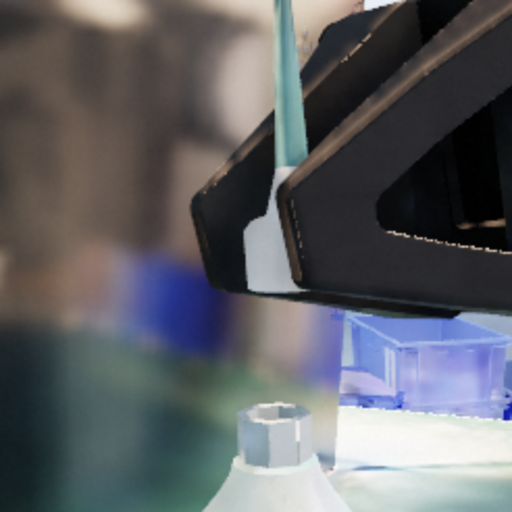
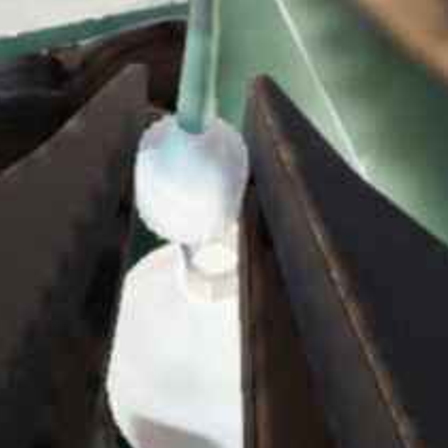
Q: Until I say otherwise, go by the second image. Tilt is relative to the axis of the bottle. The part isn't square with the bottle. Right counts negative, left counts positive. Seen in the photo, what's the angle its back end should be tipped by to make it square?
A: 4°
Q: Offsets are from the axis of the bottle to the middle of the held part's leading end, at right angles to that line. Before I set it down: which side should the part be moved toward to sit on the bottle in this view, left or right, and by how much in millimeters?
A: Right, 4 millimeters
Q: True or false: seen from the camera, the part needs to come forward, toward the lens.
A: False
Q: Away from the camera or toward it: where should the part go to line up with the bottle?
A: Away from it
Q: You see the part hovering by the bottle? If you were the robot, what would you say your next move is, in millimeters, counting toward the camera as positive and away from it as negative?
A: -2 mm
